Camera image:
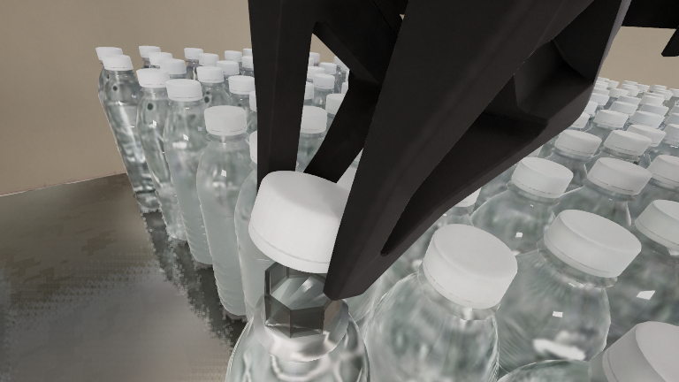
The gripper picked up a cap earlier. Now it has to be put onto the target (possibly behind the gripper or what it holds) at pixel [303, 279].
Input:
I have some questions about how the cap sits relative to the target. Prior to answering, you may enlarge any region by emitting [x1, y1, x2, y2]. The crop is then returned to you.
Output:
[180, 140, 410, 370]
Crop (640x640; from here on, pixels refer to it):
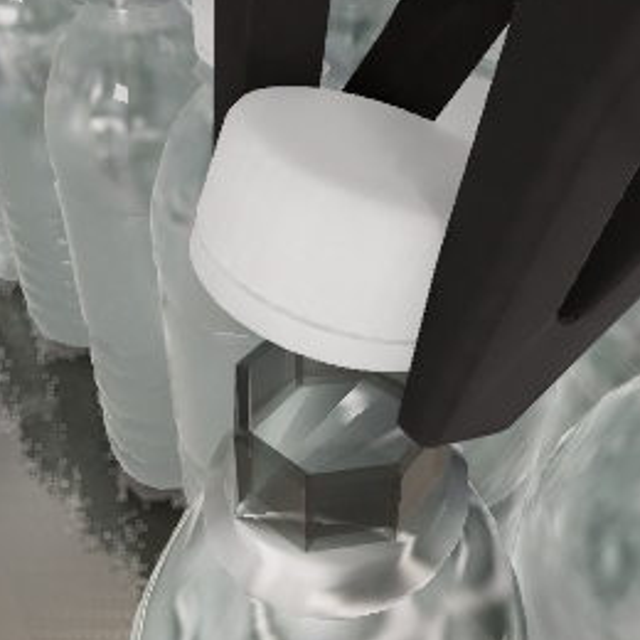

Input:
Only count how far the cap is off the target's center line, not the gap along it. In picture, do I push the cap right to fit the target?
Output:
Yes

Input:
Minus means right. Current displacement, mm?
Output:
1 mm

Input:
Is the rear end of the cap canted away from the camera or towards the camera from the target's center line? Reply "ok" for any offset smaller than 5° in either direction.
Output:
Away

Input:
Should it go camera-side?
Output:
Yes.

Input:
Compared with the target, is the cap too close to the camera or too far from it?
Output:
Too far
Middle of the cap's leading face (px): (339, 276)
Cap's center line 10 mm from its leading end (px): (372, 185)
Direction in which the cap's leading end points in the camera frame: [-0.34, 0.89, 0.30]
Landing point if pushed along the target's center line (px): (336, 375)
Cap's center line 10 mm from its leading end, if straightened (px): (342, 192)
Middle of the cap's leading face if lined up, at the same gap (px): (346, 288)
